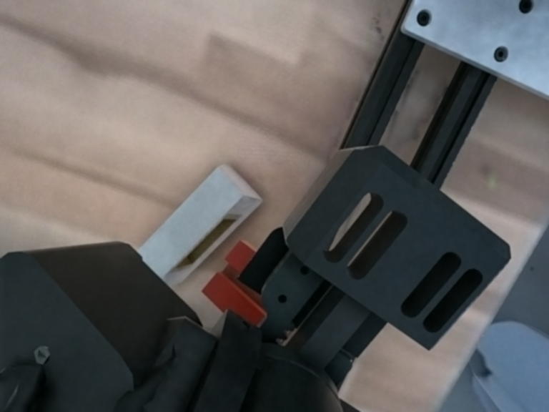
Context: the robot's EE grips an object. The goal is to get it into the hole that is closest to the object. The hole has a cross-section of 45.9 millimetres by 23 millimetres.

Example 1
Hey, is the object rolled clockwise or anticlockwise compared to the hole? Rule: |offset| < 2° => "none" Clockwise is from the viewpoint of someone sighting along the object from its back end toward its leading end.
clockwise
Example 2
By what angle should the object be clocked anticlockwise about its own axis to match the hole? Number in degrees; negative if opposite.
+8
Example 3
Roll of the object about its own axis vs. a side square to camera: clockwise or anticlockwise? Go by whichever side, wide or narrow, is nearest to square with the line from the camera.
anticlockwise
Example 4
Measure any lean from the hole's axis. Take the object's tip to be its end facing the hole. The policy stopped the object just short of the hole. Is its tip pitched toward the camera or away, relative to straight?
Its tip is pitched away from the camera.
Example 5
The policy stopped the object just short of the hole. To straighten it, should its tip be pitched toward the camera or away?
Its tip should be pitched toward the camera.
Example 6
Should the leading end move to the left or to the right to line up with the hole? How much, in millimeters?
0.2 mm right
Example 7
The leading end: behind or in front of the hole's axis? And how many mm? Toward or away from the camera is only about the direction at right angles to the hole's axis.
Can't tell exactly from this view: probably between 9.0 mm in front and 2.0 mm behind. I'd look again from closer, or from another side.
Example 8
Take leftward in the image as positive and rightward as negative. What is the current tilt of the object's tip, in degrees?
8°
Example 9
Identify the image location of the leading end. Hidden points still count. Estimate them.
(224,264)
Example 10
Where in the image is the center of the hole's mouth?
(206,243)
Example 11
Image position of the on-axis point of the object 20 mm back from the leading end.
(247,284)
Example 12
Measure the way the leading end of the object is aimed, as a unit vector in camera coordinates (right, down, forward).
[-0.77, -0.60, 0.23]
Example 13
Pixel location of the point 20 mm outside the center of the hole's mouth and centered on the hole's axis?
(226,265)
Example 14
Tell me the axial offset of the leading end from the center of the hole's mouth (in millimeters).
18.4
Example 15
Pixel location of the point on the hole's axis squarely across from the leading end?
(224,264)
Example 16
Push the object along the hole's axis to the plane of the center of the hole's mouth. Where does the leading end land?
(206,243)
